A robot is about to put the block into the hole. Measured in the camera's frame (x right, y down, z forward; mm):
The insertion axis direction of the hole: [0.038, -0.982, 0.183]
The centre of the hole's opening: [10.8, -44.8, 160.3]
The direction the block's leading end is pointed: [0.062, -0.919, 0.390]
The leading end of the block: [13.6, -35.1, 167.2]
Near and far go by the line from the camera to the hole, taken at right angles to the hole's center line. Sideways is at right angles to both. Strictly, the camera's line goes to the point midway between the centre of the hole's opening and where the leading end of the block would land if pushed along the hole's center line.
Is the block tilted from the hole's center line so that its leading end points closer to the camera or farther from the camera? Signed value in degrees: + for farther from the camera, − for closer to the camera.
12

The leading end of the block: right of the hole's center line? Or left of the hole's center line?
Right

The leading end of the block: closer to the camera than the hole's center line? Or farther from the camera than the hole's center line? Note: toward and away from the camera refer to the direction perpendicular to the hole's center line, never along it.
Farther

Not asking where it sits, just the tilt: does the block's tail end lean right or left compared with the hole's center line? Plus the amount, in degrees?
1° left
